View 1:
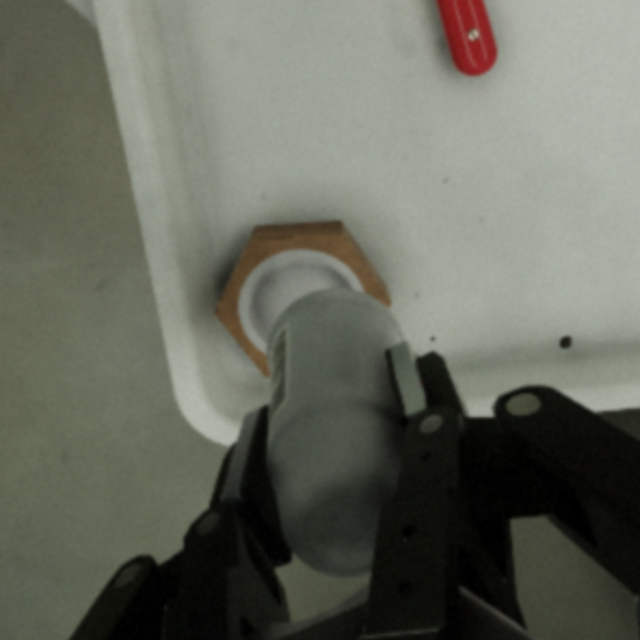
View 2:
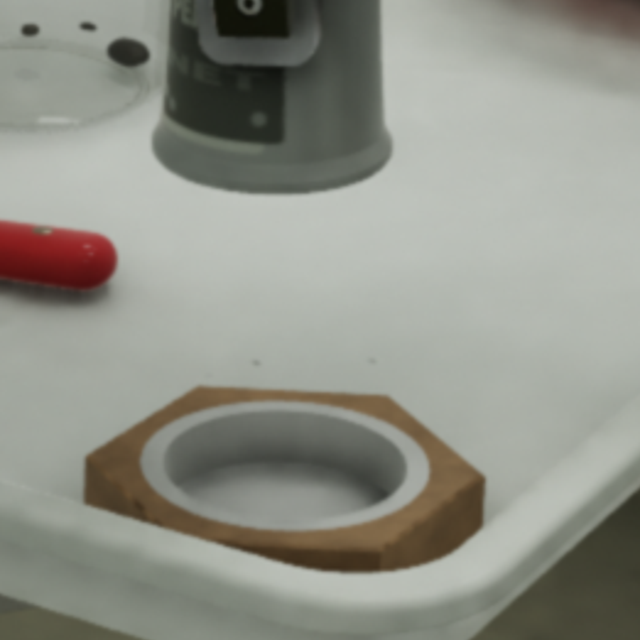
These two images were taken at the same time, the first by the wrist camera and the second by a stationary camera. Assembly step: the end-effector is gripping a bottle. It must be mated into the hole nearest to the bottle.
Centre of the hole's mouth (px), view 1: (302, 309)
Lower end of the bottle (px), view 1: (336, 350)
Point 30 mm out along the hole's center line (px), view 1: (300, 347)
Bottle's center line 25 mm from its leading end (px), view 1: (339, 396)
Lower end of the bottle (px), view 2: (271, 151)
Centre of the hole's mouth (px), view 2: (285, 463)
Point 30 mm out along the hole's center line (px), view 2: (290, 319)
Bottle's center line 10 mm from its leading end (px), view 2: (272, 101)
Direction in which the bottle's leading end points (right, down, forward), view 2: [-0.03, 0.91, 0.41]
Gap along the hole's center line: 55.7 mm
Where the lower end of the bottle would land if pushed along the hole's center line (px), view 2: (262, 419)
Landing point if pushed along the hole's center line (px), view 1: (332, 277)
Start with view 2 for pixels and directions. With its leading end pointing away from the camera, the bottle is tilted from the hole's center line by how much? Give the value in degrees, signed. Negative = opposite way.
-1
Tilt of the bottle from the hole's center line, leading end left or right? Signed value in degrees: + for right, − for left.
1
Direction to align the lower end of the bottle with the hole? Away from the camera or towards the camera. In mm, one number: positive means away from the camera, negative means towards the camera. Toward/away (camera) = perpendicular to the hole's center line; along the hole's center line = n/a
-18.9
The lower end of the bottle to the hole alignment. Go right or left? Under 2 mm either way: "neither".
Right
